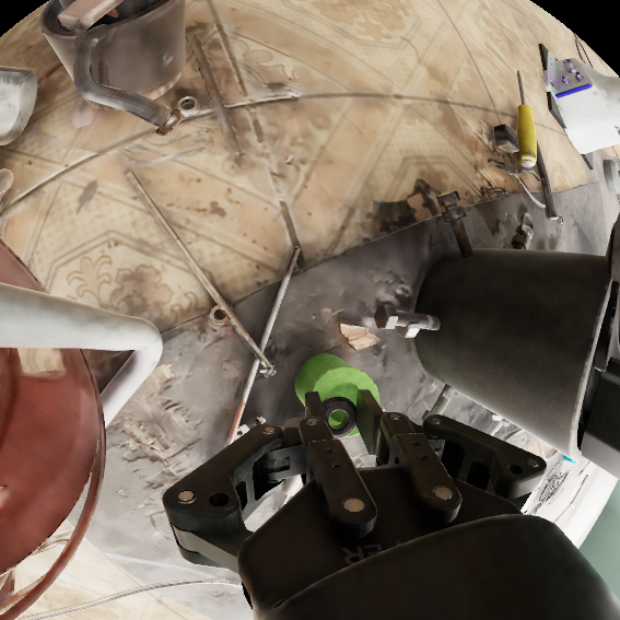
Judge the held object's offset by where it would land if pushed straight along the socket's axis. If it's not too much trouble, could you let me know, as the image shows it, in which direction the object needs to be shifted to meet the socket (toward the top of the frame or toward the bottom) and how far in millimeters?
Toward the top of the frame, 6.3 mm
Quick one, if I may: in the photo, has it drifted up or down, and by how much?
Down, 6.3 mm
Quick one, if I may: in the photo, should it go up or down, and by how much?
Up, 6.3 mm
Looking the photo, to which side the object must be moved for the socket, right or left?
Right
